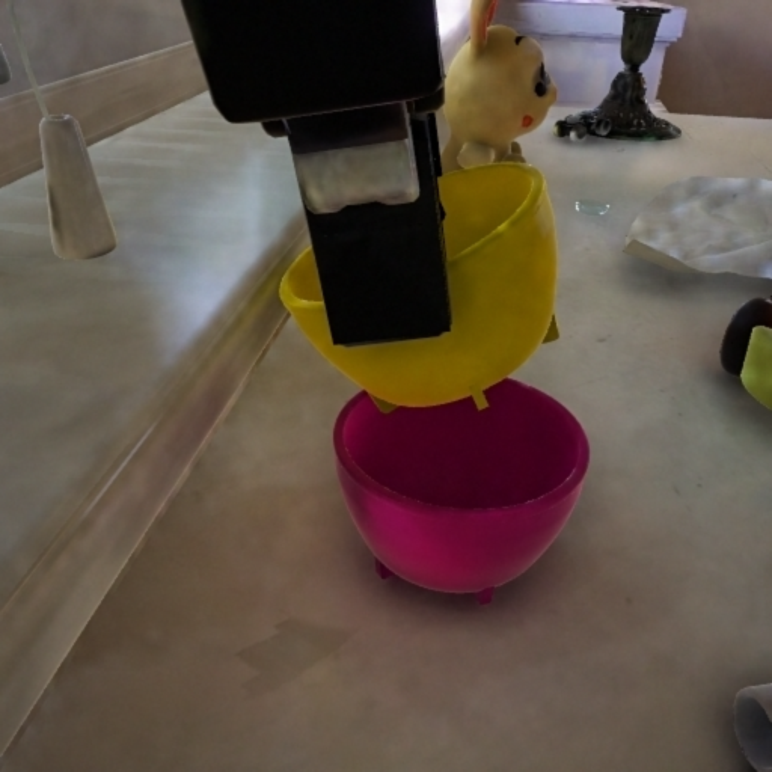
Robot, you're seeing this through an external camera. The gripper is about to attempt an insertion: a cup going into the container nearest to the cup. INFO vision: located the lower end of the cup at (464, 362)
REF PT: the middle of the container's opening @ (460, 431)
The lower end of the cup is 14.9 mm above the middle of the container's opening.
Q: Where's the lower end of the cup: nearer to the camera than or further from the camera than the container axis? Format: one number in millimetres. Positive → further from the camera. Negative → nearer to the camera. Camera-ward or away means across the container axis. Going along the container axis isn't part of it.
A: 6.1
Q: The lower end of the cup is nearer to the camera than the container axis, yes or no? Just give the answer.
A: no
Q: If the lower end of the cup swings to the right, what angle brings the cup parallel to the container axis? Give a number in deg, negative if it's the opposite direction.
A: -25
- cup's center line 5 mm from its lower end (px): (456, 344)
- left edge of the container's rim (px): (344, 419)
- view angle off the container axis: 56°
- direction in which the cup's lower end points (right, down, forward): [0.41, 0.79, 0.46]
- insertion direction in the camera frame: [-0.03, 0.85, 0.52]
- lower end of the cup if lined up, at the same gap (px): (465, 375)
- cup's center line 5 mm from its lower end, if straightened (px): (466, 342)
